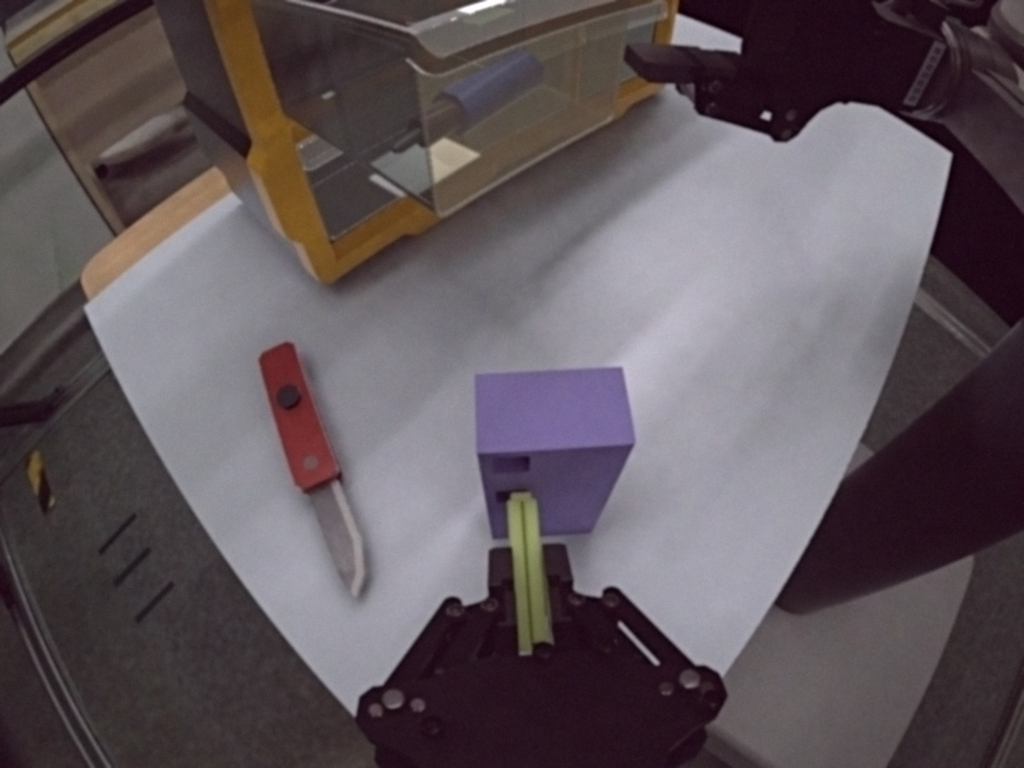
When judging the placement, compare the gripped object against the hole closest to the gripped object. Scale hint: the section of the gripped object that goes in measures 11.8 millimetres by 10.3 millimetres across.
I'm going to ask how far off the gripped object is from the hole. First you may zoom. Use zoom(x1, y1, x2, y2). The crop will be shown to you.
zoom(460, 450, 640, 630)
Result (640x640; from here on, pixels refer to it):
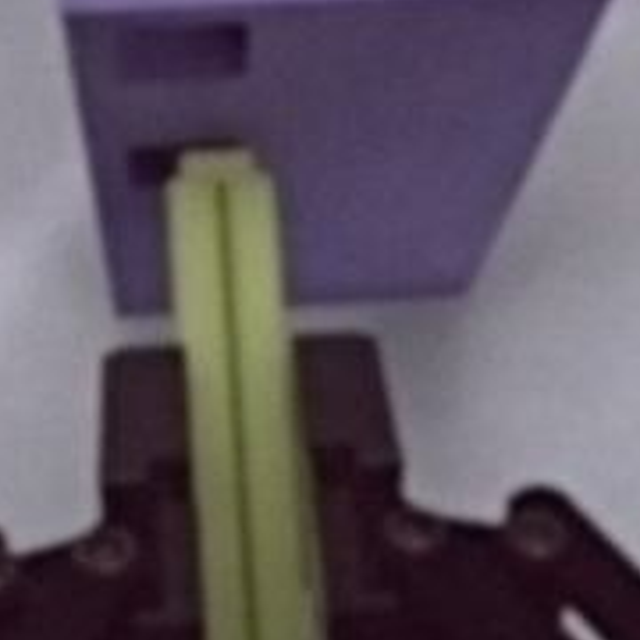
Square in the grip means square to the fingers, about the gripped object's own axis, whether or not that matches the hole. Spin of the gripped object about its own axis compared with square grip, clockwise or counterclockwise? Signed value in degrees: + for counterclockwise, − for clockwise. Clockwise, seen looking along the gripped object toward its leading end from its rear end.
0
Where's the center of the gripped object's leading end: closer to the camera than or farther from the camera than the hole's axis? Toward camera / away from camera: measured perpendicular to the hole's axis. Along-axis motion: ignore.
Closer
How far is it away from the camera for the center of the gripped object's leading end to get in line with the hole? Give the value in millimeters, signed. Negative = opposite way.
6.7
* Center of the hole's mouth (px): (184, 164)
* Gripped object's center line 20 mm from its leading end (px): (228, 355)
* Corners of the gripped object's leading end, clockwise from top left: (179, 150), (252, 146), (250, 175), (180, 179)
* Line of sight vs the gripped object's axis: 72 degrees
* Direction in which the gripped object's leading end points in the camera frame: [-0.06, -0.87, 0.50]
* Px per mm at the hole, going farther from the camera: 3.1
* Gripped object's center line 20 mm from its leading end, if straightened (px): (228, 355)
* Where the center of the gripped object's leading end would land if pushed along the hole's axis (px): (214, 141)
